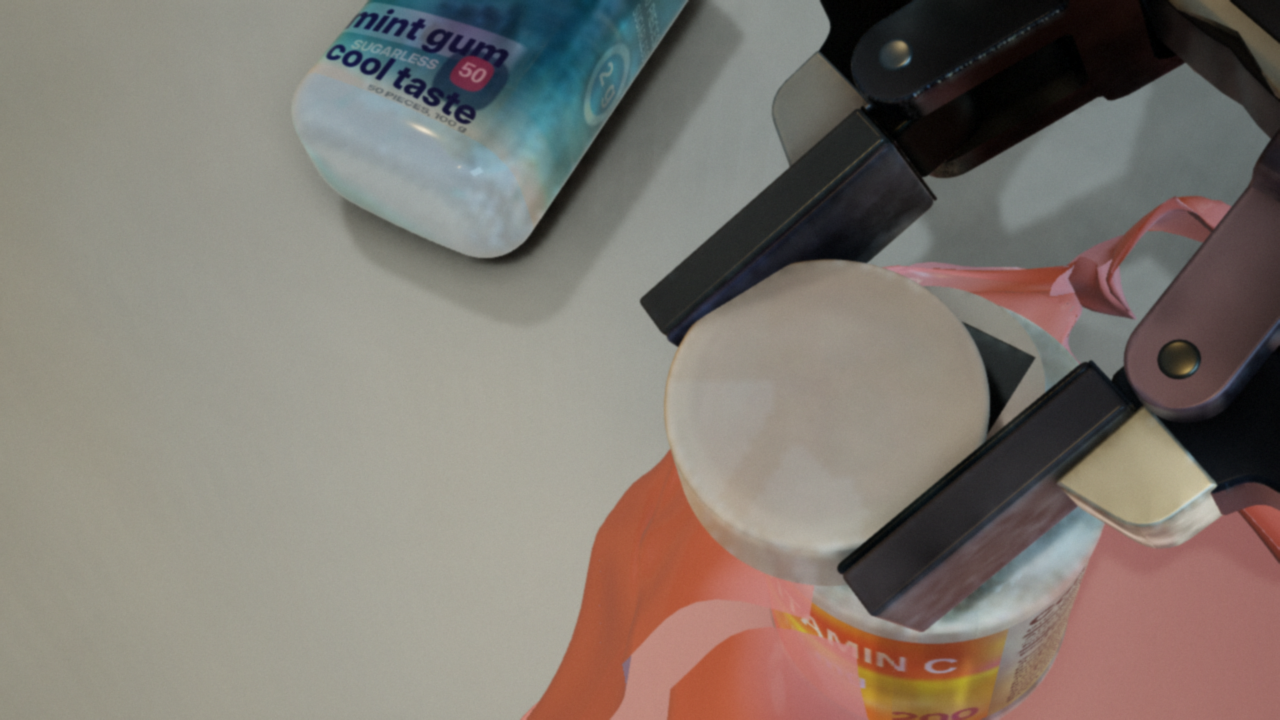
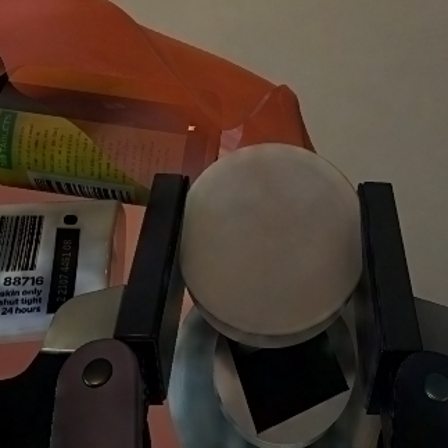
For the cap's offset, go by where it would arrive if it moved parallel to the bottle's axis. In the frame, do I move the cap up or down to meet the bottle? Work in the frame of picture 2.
down

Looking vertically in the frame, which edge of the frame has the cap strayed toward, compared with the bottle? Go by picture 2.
The top edge

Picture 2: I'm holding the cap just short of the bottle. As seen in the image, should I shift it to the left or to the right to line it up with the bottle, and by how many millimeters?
To the right, 4 mm

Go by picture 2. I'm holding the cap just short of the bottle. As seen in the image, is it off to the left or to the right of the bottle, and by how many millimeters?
To the left, 4 mm
